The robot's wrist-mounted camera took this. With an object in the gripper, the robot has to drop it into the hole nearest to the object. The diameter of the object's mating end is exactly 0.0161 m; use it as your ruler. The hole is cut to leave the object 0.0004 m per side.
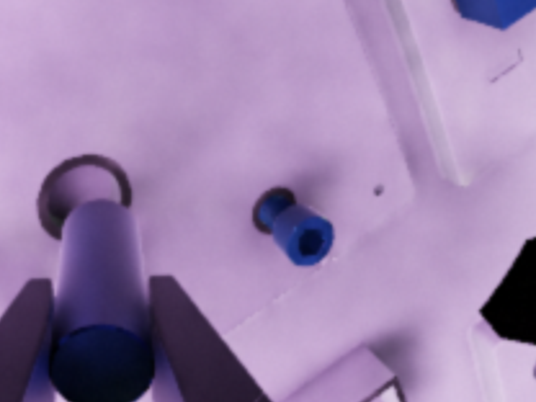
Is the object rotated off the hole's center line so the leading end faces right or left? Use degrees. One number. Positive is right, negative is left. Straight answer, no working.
15
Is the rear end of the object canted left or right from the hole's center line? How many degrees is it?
15° left
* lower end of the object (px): [101, 234]
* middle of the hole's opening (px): [84, 201]
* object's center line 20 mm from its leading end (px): [101, 279]
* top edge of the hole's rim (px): [83, 165]
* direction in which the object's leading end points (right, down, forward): [-0.06, -0.46, 0.89]
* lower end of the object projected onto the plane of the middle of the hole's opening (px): [84, 208]
